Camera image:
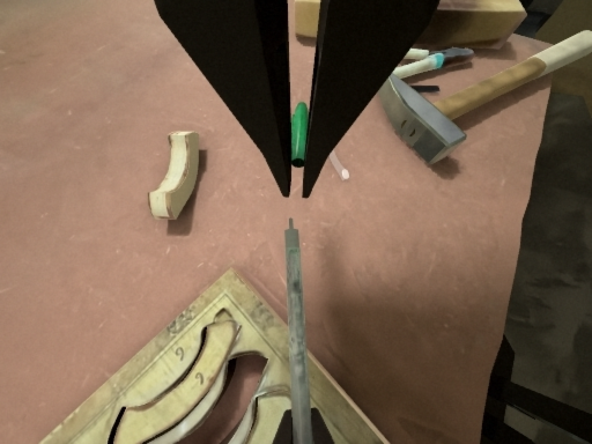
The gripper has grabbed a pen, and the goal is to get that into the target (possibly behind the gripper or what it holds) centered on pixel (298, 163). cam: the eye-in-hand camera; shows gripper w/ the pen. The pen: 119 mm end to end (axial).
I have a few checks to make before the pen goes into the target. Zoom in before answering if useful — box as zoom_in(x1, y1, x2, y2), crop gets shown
zoom_in(200, 140, 350, 290)
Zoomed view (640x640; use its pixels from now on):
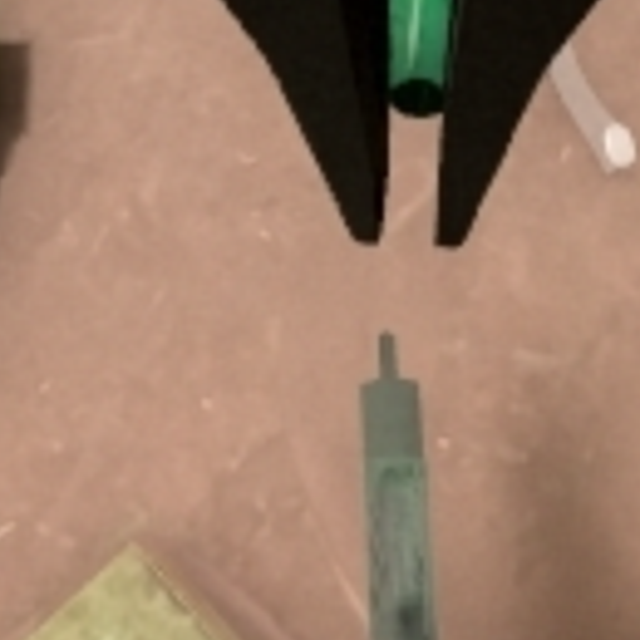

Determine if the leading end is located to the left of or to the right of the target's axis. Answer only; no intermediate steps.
Left

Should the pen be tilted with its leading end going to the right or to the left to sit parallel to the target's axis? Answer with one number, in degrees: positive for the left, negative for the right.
-6.8

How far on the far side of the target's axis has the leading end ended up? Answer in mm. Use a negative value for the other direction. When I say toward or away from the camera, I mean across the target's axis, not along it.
1.7

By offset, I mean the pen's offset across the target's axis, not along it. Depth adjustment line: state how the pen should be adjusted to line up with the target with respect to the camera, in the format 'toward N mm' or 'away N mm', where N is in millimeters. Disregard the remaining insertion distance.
toward 1.7 mm
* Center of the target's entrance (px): (418, 98)
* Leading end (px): (386, 331)
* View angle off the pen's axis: 68.8 deg
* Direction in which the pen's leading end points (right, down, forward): [-0.06, -0.94, 0.34]
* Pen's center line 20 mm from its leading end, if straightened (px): (374, 492)
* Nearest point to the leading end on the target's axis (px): (403, 327)
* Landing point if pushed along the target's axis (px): (402, 105)
